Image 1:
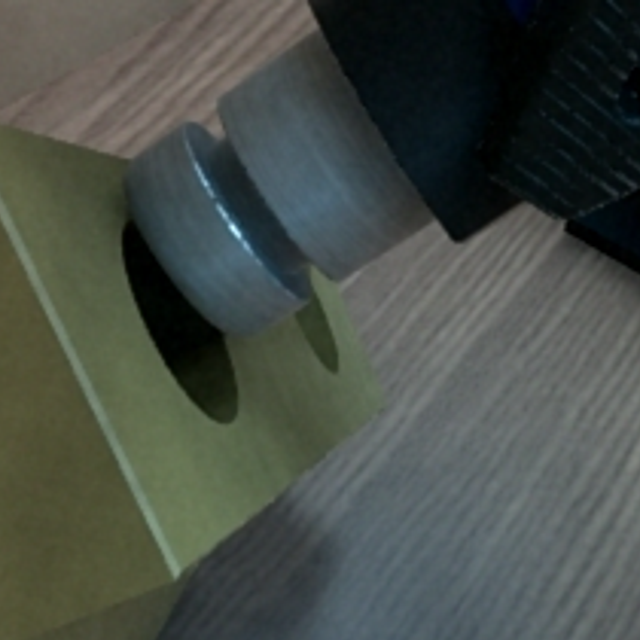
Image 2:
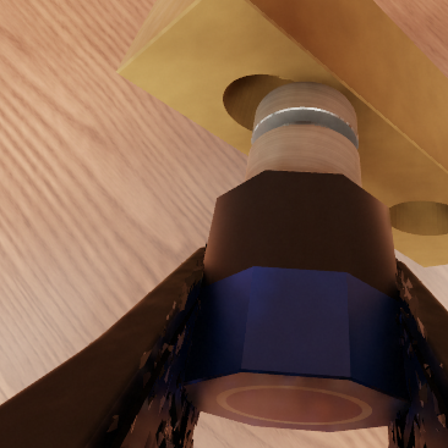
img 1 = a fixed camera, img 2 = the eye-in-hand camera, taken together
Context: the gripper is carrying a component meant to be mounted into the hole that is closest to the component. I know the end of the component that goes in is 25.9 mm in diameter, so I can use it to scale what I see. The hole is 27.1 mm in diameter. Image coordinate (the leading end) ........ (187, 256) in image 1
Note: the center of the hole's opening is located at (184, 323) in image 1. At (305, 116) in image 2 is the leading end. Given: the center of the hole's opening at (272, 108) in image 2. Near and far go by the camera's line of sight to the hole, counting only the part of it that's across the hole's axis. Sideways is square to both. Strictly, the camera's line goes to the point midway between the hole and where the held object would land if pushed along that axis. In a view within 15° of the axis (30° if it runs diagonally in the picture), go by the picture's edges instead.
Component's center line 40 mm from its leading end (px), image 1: (451, 78)
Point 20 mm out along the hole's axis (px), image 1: (328, 261)
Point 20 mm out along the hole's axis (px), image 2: (256, 173)
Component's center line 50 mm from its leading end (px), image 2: (297, 318)
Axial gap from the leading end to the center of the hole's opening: 2 mm
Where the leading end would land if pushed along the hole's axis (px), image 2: (306, 109)
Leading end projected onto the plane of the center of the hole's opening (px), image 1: (170, 263)

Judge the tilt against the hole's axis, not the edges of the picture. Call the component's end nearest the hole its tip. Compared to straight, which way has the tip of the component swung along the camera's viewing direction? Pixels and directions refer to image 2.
Away from the camera

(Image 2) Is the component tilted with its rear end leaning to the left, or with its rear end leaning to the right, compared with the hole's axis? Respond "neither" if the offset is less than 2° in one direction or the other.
Right

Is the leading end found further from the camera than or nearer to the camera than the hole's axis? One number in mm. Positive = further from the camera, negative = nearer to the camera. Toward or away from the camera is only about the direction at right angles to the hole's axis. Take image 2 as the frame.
-3

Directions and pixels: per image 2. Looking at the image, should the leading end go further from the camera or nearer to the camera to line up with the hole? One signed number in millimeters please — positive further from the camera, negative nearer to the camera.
3

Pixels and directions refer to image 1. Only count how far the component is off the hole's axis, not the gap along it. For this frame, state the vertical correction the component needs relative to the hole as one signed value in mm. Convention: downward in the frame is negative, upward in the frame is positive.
-7 mm

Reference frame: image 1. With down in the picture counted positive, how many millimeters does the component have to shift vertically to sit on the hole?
7 mm
